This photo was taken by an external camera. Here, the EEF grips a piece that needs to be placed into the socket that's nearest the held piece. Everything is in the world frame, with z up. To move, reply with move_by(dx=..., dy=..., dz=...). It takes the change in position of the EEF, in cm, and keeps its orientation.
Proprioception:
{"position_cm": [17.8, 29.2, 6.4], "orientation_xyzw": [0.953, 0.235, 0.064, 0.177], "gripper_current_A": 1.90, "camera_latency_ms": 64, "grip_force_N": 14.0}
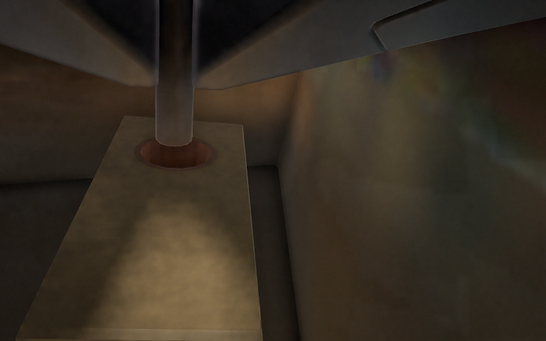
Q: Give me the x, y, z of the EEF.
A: [17.8, 29.2, 6.4]
